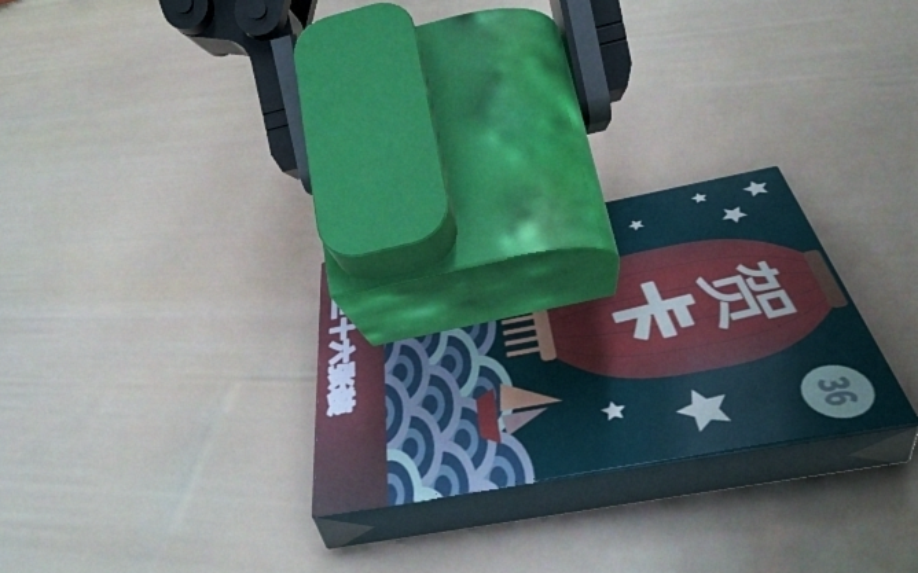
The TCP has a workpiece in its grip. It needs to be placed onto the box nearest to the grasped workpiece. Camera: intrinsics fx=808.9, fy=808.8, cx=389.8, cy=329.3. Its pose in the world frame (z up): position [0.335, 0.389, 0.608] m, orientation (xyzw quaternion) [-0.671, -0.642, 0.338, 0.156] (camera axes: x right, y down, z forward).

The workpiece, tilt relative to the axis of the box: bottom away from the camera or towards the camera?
Away
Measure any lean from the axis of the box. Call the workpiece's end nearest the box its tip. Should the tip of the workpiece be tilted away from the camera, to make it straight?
No
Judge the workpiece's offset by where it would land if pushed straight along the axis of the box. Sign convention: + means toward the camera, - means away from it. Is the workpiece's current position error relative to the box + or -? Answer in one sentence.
The error is -.
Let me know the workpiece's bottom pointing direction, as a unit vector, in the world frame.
[-0.40, -0.04, -0.91]
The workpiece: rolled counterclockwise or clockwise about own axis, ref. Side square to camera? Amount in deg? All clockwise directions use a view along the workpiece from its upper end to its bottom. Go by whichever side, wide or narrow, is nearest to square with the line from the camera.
4° clockwise
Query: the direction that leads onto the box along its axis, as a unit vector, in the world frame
[0.00, 0.00, -1.00]
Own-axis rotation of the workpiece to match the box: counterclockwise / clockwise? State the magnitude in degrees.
1° clockwise
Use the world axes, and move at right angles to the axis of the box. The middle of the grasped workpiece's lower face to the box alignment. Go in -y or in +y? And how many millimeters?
20 mm +y
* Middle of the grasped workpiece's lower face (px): (468, 211)
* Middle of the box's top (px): (563, 326)
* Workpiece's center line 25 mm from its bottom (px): (456, 166)
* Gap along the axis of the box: 36 mm
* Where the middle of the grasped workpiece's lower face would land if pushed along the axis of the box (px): (491, 303)
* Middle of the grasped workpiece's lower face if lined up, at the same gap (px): (549, 232)
